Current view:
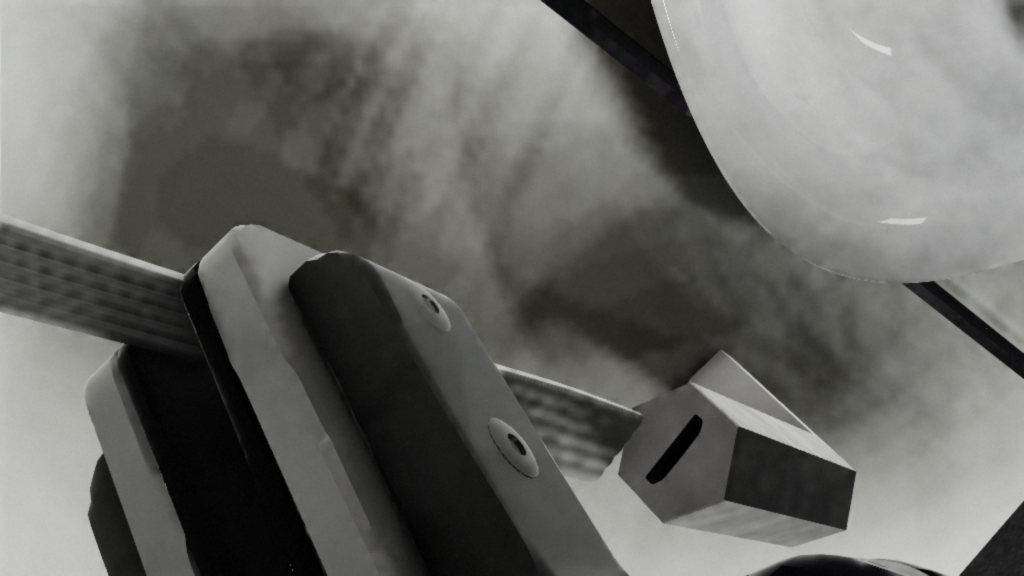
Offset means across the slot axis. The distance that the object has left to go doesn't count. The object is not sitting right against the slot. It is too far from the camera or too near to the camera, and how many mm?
Too near to the camera, by 1.6 mm.

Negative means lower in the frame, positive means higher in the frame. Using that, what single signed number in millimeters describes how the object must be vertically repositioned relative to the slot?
+2.5 mm

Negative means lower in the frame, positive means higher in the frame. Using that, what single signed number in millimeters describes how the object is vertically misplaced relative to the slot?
-2.5 mm

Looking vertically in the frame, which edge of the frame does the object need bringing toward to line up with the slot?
The top edge

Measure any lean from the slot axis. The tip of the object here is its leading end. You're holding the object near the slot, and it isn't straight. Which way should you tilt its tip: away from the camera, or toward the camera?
toward

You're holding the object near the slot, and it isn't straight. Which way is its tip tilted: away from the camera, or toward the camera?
away

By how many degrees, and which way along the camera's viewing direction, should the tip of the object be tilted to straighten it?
10° toward the camera

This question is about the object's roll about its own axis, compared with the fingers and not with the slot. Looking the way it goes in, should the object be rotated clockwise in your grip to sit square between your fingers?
Yes

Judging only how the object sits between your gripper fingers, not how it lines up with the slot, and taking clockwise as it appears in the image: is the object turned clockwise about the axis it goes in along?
No

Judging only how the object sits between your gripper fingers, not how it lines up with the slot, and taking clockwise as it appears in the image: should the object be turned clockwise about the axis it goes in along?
Yes

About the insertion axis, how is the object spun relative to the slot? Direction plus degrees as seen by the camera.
CCW 3°
